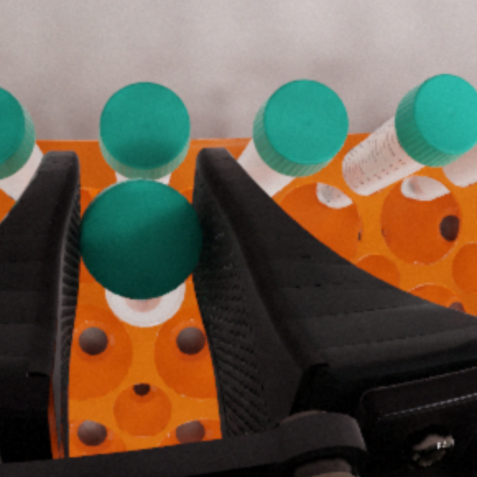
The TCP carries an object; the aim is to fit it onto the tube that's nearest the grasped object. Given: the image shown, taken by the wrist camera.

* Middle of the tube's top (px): (145, 287)
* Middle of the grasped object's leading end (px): (138, 237)
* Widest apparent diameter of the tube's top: 80 px
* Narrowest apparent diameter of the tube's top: 77 px
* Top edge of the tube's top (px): (144, 248)
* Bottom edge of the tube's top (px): (145, 327)
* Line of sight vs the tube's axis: 0.9°
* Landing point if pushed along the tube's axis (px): (138, 246)
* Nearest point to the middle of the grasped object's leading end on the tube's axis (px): (146, 286)
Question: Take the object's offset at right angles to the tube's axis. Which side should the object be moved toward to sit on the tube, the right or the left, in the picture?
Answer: right
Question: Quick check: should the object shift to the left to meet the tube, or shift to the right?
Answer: It should shift to the right.
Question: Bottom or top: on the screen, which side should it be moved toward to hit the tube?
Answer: bottom
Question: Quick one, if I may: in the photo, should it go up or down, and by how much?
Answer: Down, 9 mm
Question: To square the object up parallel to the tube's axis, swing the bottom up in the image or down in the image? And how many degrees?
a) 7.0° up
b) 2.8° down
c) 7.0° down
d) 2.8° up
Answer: c
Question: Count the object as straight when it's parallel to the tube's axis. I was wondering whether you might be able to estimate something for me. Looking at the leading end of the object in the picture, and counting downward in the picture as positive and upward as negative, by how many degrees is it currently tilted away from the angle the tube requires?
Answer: -7.0°
